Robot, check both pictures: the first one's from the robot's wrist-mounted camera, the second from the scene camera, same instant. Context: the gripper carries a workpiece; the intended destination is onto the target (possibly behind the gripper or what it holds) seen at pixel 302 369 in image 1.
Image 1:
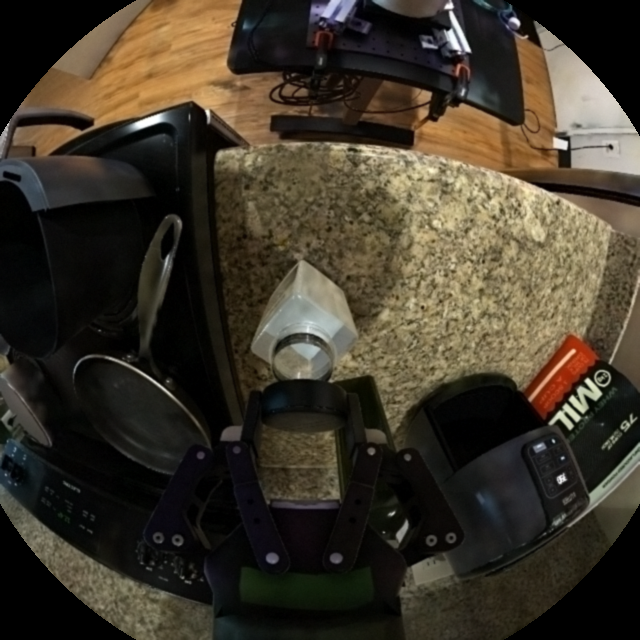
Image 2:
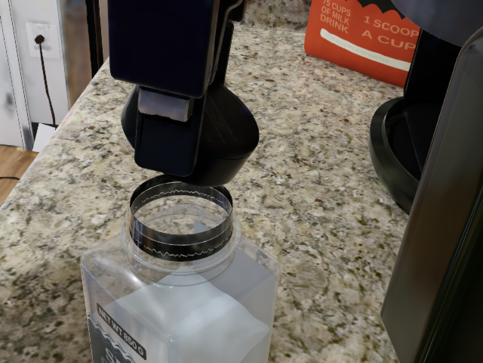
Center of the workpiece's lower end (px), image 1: (304, 396)
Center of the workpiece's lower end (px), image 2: (181, 140)
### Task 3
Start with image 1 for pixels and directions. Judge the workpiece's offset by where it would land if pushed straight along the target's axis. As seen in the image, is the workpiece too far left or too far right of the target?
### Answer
Too far right
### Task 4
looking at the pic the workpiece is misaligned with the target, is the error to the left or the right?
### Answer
to the right
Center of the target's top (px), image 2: (181, 201)
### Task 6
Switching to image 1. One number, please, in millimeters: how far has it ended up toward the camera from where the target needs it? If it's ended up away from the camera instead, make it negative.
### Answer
+0.9 mm
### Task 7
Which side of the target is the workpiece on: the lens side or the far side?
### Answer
the lens side
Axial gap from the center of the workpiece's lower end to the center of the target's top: 30.6 mm
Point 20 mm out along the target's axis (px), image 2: (182, 164)
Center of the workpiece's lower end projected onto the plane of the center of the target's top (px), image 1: (305, 368)
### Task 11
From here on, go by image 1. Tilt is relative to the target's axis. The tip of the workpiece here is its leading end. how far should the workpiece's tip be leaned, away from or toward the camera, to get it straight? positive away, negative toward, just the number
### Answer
+26°
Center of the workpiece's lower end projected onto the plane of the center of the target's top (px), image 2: (181, 198)
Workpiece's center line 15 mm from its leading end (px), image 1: (304, 417)
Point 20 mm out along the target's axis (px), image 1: (301, 386)
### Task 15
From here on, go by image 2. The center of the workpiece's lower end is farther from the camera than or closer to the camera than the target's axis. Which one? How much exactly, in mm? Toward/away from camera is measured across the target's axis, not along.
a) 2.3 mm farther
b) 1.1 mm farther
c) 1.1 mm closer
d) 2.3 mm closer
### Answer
a
